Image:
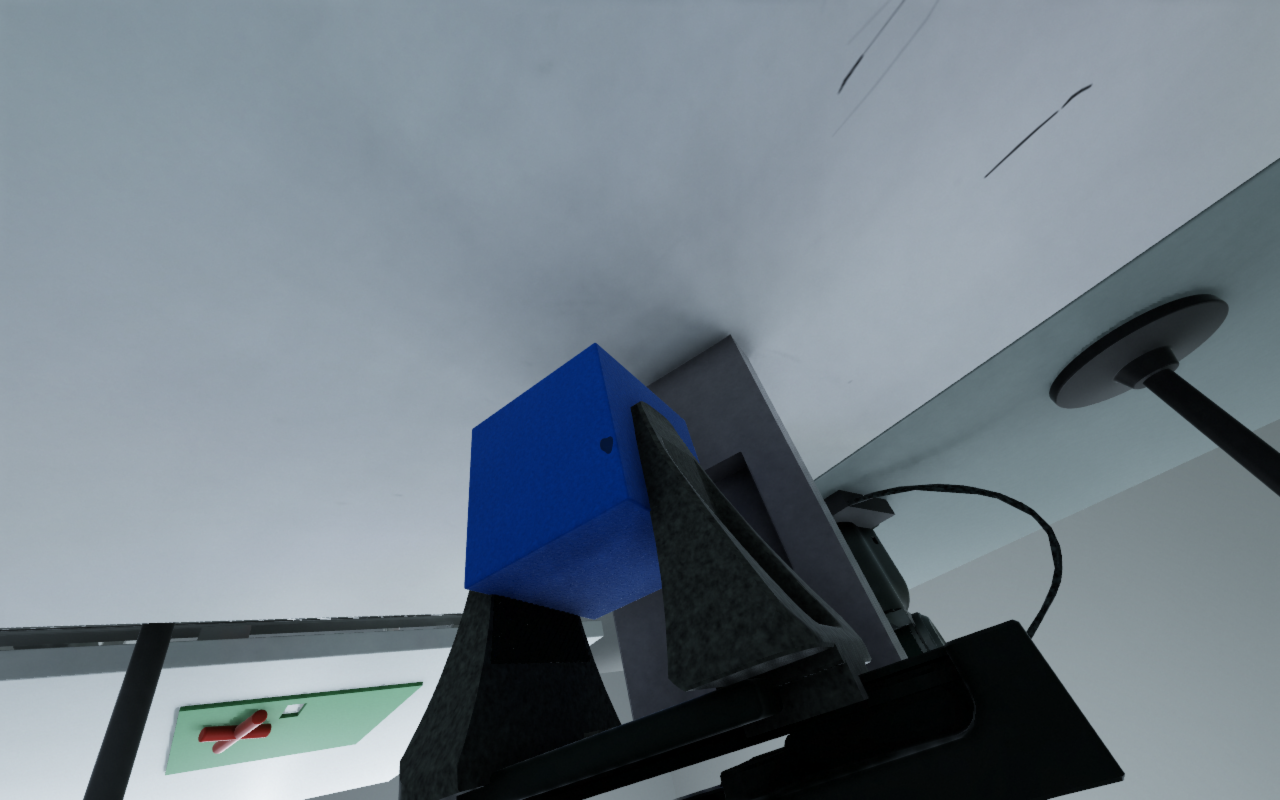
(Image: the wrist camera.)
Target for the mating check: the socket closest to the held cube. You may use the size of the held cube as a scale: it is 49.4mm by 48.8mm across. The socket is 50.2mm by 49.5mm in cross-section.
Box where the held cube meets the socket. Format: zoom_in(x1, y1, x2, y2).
zoom_in(480, 340, 940, 800)
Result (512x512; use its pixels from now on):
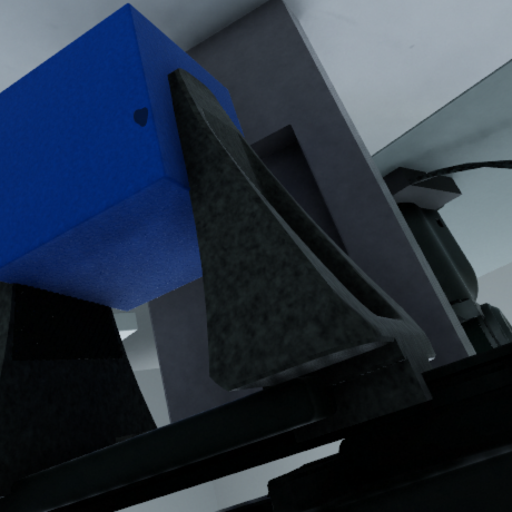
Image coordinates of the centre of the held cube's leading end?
(181, 195)
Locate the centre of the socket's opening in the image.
(254, 214)
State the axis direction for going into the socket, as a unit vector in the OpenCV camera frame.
[0.53, 0.43, 0.73]
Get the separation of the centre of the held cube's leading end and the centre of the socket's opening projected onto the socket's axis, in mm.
43.6 mm
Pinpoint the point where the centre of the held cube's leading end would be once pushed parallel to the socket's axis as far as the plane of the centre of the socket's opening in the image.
(247, 227)
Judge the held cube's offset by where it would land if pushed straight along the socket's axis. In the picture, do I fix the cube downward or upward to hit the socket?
Fix it upward in the picture.
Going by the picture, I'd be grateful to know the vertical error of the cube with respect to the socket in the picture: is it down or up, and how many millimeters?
Down, 4.9 mm
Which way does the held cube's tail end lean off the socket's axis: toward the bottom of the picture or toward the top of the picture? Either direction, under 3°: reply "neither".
neither
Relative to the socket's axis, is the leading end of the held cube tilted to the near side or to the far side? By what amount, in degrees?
Near side, 3°
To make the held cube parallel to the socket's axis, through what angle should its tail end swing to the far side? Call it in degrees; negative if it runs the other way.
-3
